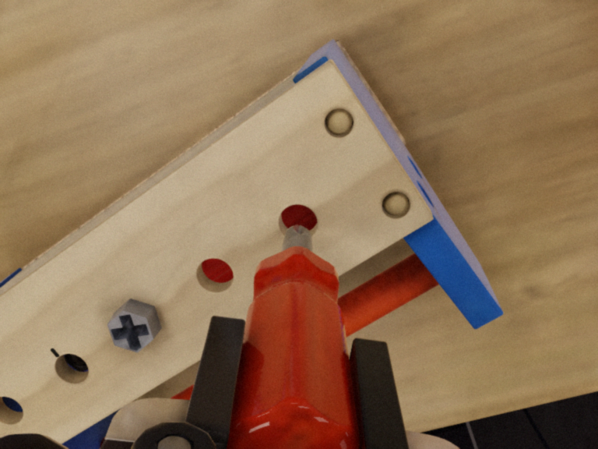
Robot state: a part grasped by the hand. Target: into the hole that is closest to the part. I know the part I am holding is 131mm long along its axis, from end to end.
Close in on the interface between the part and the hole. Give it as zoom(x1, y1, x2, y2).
zoom(250, 170, 350, 270)
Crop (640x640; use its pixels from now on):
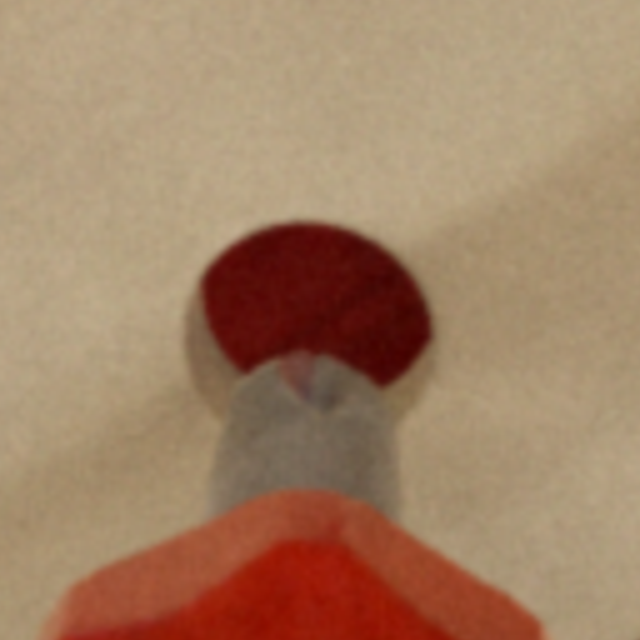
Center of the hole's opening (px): (307, 341)
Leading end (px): (307, 383)
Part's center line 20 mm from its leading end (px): (303, 502)
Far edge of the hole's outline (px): (280, 454)
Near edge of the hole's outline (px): (335, 227)
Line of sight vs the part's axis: 18.2 degrees
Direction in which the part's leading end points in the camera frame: [0.01, -0.30, 0.95]
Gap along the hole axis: 9 mm
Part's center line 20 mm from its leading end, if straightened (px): (276, 515)
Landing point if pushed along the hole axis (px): (321, 328)
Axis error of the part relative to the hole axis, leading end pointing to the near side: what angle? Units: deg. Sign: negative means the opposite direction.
-3.0
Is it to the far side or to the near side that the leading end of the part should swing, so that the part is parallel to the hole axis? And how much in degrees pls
3.0 degrees to the near side
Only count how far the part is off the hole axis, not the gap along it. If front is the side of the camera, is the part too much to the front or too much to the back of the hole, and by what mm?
Too much to the front, 1 mm.
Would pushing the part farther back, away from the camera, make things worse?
No
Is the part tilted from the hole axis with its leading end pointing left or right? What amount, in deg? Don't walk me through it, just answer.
3.5 degrees left
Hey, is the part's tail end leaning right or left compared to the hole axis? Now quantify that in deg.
3.5 degrees right
